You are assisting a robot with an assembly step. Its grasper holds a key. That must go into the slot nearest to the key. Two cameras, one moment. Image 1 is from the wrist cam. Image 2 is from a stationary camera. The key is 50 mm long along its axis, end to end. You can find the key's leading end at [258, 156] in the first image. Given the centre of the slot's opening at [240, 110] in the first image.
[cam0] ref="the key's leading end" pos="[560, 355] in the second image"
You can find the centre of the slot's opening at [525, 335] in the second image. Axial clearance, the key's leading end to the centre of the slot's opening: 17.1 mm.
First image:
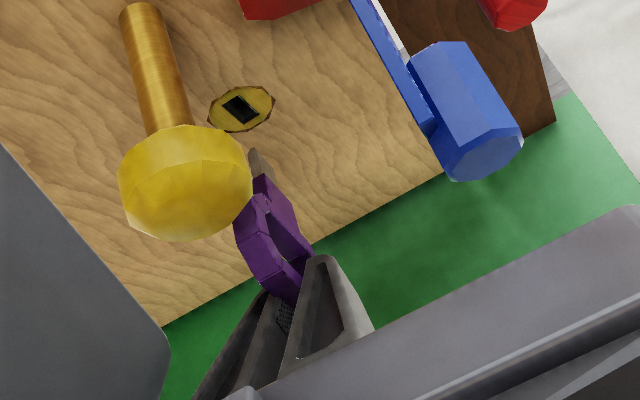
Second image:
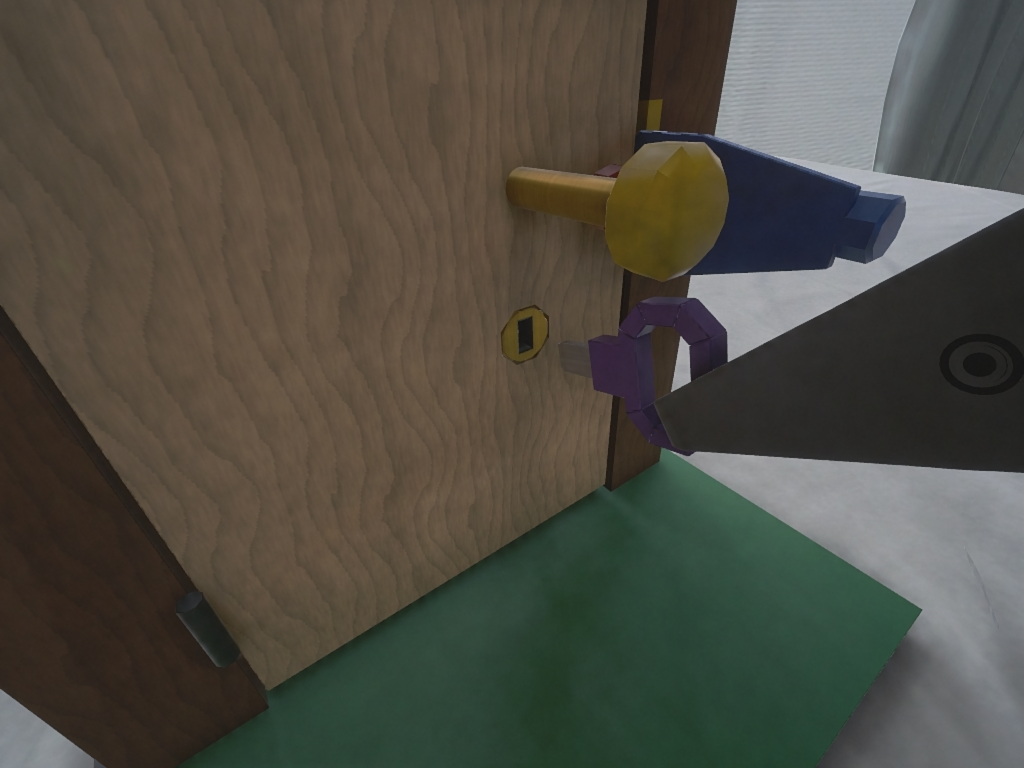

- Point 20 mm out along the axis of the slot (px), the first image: [260, 165]
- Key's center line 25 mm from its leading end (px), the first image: [275, 220]
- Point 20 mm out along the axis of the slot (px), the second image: [566, 359]
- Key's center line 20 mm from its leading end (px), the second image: [611, 365]
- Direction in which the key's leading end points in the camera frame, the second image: [-0.57, -0.18, 0.80]
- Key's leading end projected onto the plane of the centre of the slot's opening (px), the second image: [526, 334]
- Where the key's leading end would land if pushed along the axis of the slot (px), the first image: [241, 109]
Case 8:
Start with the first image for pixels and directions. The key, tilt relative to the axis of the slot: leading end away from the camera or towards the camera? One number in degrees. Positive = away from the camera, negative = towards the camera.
15
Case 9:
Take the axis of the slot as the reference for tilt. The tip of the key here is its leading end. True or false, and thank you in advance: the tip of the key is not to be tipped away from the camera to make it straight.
True
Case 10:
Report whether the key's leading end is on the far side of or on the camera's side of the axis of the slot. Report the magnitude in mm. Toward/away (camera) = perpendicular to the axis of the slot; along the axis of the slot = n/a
0.2 mm to the camera's side
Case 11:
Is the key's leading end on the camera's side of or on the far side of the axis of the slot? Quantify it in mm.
0.2 mm to the camera's side
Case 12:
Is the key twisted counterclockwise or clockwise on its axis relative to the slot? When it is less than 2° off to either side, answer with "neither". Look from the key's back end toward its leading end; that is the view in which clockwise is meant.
neither
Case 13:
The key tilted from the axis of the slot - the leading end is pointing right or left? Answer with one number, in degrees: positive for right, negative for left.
4
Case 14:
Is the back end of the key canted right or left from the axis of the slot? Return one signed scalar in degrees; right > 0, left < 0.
-4
